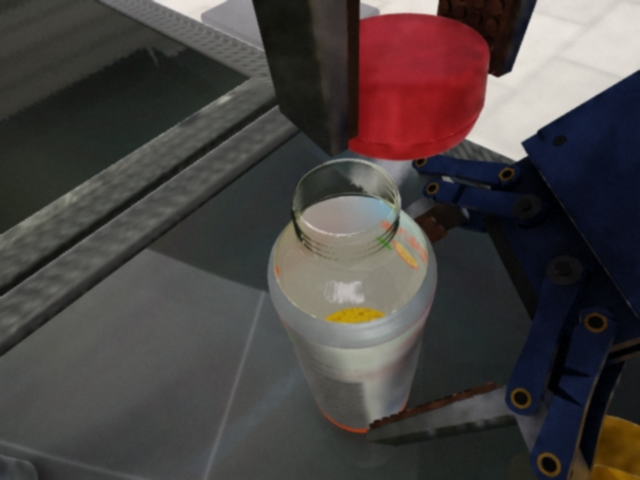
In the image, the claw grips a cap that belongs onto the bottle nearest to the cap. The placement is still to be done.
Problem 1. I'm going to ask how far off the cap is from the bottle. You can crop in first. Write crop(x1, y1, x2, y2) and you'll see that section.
crop(190, 10, 560, 380)
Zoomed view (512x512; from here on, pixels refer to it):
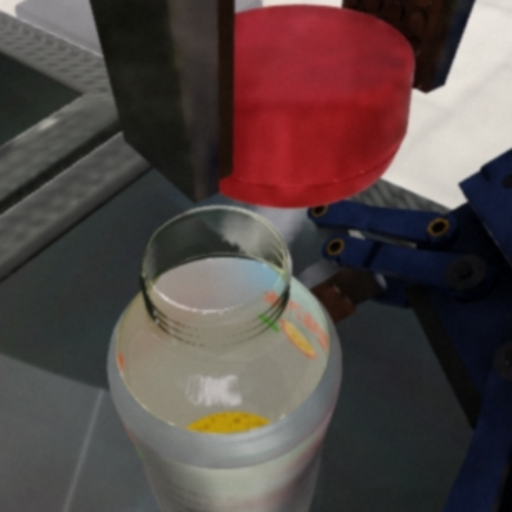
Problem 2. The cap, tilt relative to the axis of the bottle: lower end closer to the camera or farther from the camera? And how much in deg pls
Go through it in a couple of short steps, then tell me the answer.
Lower end at (285, 147)
10 mm back along its center line: (289, 95)
If it were straight, that would be at (288, 97)
The difference has a component of 2.4 px farther from the camera
At about 3.43 px/mm, that's 2.4 / 3.43 = 0.7 mm
Its top leans asin(0.7 / 10) = 4° that way, so its lower end points closer to the camera
Answer: closer, 4 deg
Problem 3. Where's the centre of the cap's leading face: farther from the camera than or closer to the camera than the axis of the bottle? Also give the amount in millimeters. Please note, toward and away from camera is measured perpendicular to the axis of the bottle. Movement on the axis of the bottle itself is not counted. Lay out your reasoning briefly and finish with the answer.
Lower end at (285, 147), bottle at (213, 256)
Gap along the axis ≈ 18.5 mm
Pushed straight on, it lands at (281, 221)
Its miss has a component of 32.4 px farther from the camera
Scale that way ≈ 3.52 px/mm
Offset = 32.4 / 3.52 = 9.2 mm
Answer: farther, 9.2 mm
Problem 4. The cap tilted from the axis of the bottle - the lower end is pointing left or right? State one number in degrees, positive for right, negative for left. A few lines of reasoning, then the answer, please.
Lower end at (285, 147)
10 mm back along its center line: (289, 95)
If it were straight, that would be at (288, 97)
The difference has a component of 1.8 px right
At about 6.06 px/mm, that's 1.8 / 6.06 = 0.3 mm
Its top leans asin(0.3 / 10) = 2° that way, so its lower end points left
Answer: -2
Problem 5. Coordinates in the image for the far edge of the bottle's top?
(215, 205)
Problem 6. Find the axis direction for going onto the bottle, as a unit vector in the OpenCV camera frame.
[0.11, 0.59, 0.80]
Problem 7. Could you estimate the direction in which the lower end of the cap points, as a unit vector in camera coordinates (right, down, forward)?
[0.07, 0.64, 0.76]
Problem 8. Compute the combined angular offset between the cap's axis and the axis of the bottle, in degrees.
4 deg
